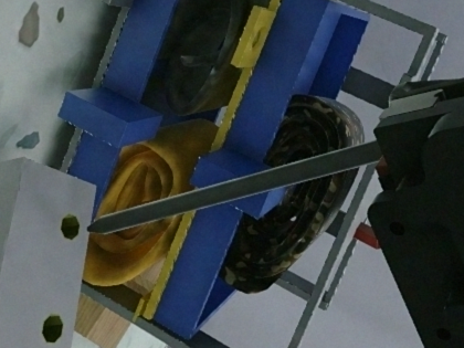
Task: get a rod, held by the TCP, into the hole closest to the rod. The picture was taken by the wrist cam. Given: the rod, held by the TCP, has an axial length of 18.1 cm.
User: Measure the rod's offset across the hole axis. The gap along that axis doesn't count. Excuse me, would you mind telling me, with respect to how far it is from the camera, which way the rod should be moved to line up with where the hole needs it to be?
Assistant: Farther from the camera
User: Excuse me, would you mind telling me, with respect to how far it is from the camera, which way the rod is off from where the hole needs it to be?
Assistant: Too near the camera
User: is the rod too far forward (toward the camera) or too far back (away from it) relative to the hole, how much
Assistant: too far forward, 3.3 mm
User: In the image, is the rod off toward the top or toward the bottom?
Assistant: Bottom
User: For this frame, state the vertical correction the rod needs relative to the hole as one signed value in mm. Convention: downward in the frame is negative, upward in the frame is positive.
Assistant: +1.9 mm
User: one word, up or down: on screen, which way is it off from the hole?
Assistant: down
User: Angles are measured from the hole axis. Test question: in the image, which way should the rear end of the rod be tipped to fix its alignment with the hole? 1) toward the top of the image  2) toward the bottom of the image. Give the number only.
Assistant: 2
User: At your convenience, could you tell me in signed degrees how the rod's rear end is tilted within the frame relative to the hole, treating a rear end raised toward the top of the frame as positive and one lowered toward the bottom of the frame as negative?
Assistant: +4°
